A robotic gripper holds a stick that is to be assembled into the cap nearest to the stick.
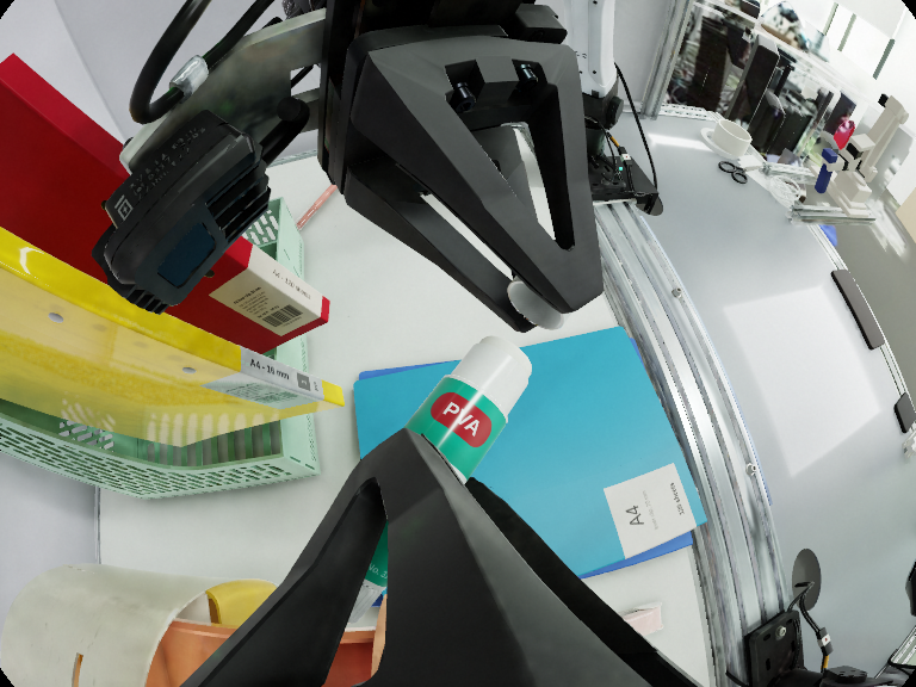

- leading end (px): (507, 355)
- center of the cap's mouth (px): (534, 306)
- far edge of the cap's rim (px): (526, 317)
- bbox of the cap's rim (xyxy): [510, 283, 561, 327]
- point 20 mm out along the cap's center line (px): (494, 356)
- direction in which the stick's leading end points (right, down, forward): [0.57, -0.71, 0.40]
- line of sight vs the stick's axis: 63 degrees
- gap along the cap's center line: 0.019 m
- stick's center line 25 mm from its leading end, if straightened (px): (447, 429)
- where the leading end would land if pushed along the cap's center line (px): (545, 306)
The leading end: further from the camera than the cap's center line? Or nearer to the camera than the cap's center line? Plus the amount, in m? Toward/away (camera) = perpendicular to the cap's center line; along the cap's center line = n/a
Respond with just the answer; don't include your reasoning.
nearer, 0.004 m
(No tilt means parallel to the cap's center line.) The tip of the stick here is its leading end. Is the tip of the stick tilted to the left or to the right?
The tip is tilted to the left.
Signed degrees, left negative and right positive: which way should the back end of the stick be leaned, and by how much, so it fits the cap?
-2°
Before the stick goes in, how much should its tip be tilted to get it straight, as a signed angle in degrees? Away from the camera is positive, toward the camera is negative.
-5°
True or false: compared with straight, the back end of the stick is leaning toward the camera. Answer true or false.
true
